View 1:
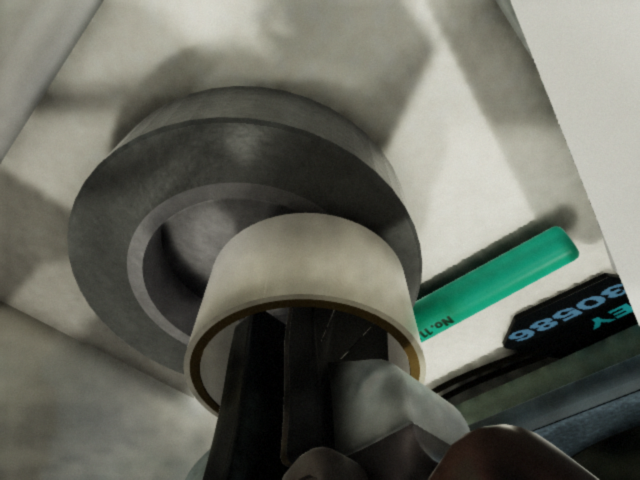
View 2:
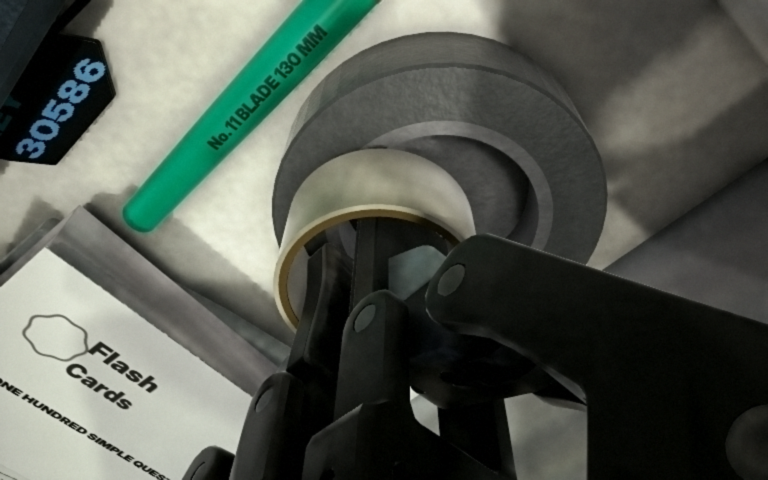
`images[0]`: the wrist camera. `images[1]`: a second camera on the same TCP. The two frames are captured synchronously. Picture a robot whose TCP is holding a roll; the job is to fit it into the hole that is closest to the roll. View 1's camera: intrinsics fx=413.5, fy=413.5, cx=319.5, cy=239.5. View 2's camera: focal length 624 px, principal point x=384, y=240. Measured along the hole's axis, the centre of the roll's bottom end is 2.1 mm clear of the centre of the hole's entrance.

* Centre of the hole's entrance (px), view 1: x=249, y=287
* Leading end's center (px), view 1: x=308, y=293
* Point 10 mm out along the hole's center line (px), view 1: x=242, y=318
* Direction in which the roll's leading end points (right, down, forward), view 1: [0.00, -0.60, 0.80]
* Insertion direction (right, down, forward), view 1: [0.00, -0.59, 0.81]
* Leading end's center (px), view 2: x=380, y=231
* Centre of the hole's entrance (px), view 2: x=437, y=224
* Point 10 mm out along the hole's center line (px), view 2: x=440, y=249
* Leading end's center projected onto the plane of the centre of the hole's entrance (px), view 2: x=380, y=226
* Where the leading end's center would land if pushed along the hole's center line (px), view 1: x=308, y=287
